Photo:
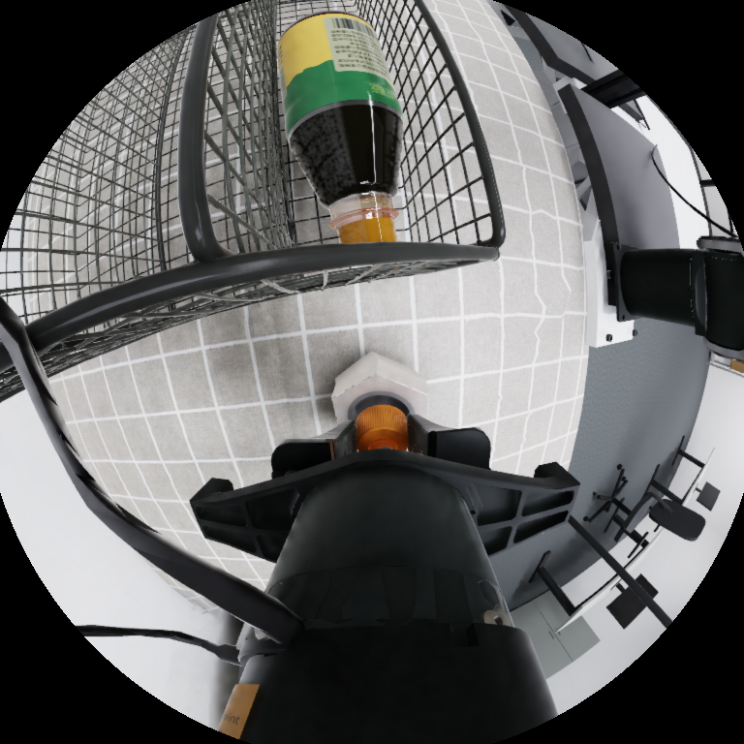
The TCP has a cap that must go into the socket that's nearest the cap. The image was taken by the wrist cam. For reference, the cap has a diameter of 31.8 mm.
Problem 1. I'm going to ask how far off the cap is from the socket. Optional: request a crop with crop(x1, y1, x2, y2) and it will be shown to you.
crop(310, 330, 440, 460)
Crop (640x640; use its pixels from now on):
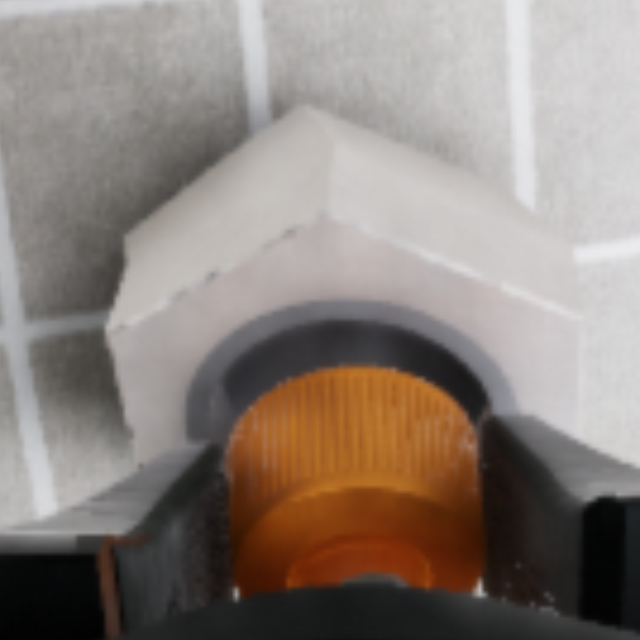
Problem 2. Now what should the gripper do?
Tilt the cap's rear end 6° left, pivoting on its leading end. Then guide it straight in.
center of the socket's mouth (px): [351, 432]
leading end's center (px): [352, 461]
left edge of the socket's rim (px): [208, 420]
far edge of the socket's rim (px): [344, 529]
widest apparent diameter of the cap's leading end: 251 px
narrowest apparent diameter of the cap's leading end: 183 px
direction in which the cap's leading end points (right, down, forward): [-0.02, -0.53, 0.85]
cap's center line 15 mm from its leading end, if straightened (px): [345, 548]
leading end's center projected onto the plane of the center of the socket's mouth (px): [355, 422]
